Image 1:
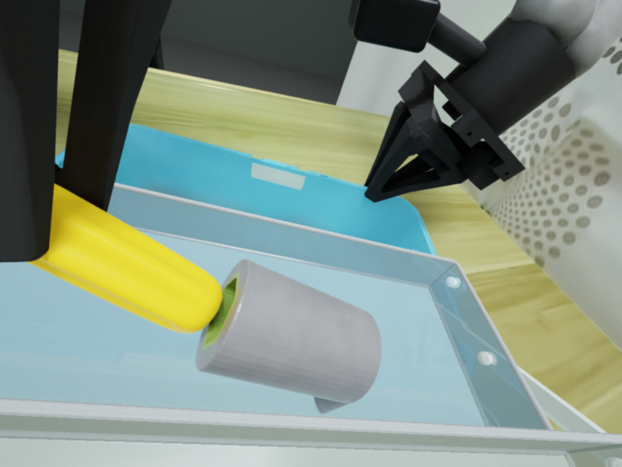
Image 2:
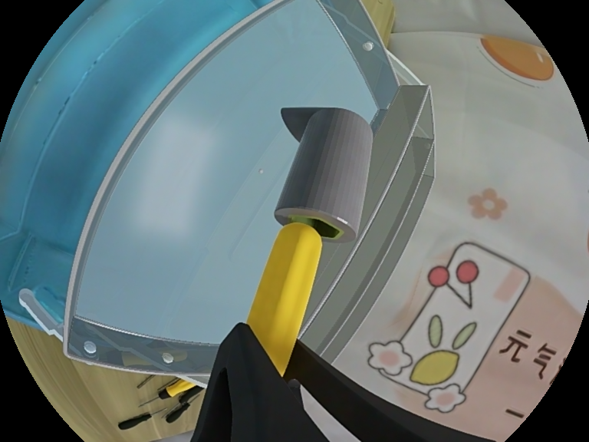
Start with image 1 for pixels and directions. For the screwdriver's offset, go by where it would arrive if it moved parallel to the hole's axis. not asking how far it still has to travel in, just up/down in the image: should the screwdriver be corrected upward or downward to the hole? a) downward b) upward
b

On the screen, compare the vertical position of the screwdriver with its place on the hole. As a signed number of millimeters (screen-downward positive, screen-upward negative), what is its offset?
+1.6 mm

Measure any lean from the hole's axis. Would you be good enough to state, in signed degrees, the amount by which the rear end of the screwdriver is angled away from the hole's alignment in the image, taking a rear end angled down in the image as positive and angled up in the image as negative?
-9°

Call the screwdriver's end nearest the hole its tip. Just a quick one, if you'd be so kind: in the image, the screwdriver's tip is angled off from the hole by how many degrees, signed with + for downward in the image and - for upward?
+9°

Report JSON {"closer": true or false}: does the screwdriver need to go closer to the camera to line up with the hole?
{"closer": true}

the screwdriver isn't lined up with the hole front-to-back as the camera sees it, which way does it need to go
forward, toward the camera
